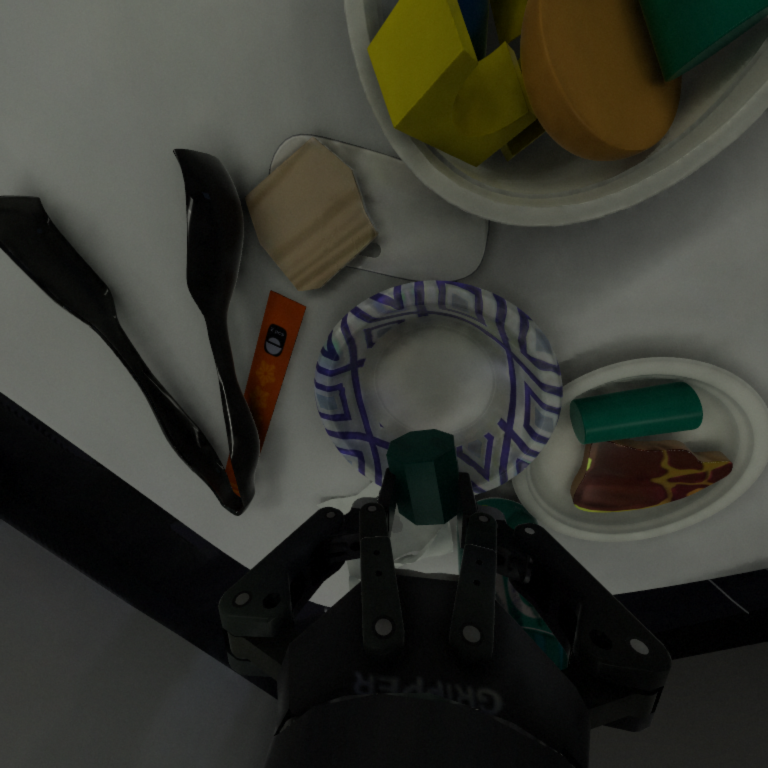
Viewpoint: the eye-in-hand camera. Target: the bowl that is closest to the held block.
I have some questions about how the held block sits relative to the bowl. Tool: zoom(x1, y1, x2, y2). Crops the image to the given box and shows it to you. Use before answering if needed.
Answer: zoom(210, 210, 650, 650)
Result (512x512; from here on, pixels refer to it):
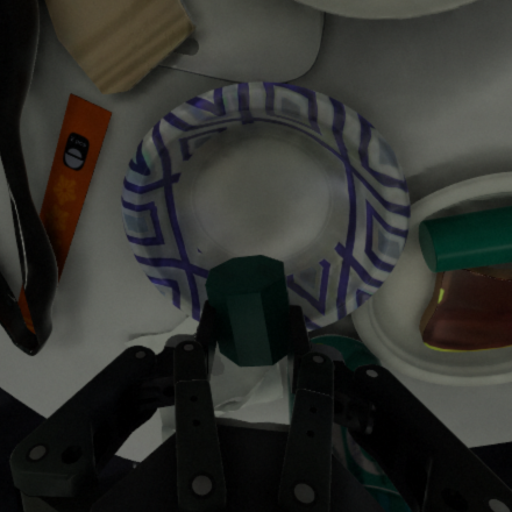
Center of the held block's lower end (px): (252, 288)
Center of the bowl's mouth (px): (255, 233)
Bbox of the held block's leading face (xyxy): [229, 253, 275, 320]
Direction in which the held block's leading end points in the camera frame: [0.16, -0.31, 0.94]
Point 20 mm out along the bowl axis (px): (254, 254)
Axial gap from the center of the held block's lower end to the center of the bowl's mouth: 5.6 mm
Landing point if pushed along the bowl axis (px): (253, 282)
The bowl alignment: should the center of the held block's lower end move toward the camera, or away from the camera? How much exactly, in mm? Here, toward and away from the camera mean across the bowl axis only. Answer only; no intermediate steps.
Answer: 31.9 mm toward
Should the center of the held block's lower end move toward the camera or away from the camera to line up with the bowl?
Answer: Toward
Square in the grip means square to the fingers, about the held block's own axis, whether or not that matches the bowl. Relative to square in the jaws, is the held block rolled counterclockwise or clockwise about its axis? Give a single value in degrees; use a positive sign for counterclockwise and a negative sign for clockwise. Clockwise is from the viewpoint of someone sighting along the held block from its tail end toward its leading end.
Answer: 11
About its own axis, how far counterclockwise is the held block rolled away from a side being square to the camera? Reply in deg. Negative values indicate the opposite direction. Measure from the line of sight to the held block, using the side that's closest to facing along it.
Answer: 13
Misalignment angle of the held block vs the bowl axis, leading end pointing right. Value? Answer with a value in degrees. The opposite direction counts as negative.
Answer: 0
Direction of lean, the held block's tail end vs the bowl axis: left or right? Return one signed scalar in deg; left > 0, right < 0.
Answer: 0
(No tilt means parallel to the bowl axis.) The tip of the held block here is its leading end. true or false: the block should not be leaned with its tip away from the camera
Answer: true
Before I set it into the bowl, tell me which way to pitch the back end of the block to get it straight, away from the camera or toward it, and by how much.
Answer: Away from the camera by 8°
